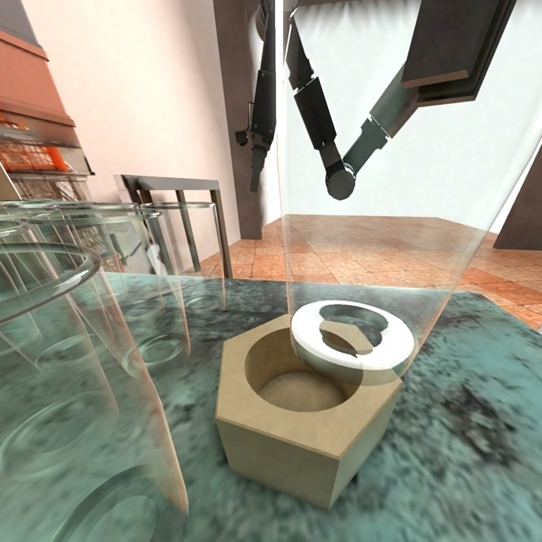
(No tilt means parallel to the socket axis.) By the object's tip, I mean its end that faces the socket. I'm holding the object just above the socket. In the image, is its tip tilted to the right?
No
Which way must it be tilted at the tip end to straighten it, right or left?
right
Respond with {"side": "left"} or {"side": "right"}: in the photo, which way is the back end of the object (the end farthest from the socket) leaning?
{"side": "right"}
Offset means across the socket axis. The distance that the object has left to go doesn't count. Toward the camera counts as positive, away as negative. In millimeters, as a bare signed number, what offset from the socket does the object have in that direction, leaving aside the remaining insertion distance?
10.8
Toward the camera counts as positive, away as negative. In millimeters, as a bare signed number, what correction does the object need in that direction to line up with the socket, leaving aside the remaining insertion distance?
-10.8
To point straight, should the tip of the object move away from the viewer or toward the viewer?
away
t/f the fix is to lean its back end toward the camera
true
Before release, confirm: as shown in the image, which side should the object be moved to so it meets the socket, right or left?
Left
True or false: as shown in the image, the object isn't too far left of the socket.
True
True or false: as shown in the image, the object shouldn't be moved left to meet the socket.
False
